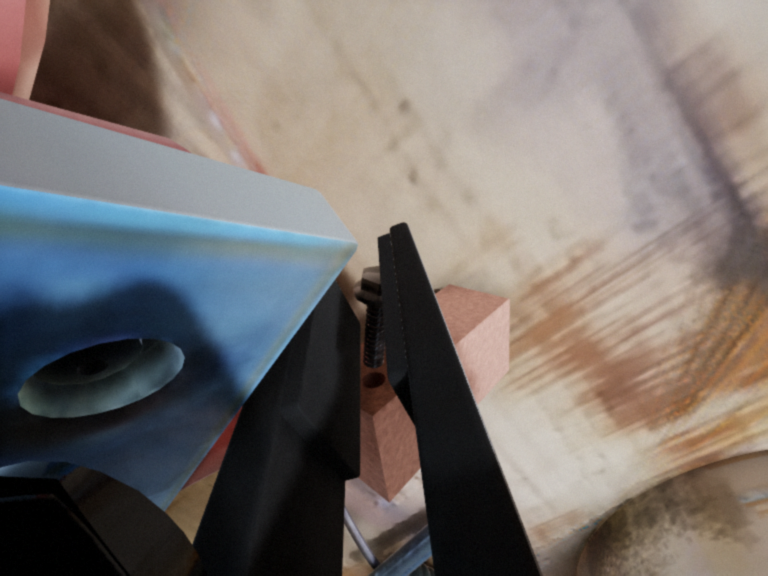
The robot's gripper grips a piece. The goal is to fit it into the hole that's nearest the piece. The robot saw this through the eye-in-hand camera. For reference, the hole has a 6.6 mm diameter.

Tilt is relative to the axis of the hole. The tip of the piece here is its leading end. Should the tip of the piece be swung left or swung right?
It should be swung right.
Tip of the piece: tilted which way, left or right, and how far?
11° to the left
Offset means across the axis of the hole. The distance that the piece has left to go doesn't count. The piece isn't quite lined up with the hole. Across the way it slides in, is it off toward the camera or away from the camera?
away
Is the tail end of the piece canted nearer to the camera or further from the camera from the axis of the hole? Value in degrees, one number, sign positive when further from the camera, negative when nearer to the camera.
-6
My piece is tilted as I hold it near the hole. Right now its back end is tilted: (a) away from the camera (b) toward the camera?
b
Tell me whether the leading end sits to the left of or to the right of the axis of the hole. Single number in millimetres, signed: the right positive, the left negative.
1
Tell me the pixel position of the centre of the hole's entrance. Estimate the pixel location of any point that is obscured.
(373, 379)
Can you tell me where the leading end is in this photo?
(373, 363)
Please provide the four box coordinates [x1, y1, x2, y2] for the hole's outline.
[361, 372, 385, 388]
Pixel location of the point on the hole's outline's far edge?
(372, 372)
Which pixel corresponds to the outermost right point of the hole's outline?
(385, 377)
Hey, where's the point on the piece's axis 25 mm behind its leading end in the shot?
(379, 283)
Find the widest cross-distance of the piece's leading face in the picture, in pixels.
21 px
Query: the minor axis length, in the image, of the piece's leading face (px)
14 px
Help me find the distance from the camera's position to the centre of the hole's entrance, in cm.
10.4 cm
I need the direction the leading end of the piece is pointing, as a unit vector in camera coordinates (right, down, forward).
[-0.08, 0.87, 0.49]
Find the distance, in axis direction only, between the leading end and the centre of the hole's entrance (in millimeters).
2 mm
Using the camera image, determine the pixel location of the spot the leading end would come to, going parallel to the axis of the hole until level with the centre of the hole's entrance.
(374, 369)
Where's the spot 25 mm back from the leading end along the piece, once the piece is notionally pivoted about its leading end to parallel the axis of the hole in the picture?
(358, 281)
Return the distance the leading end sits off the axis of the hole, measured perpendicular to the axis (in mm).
4 mm
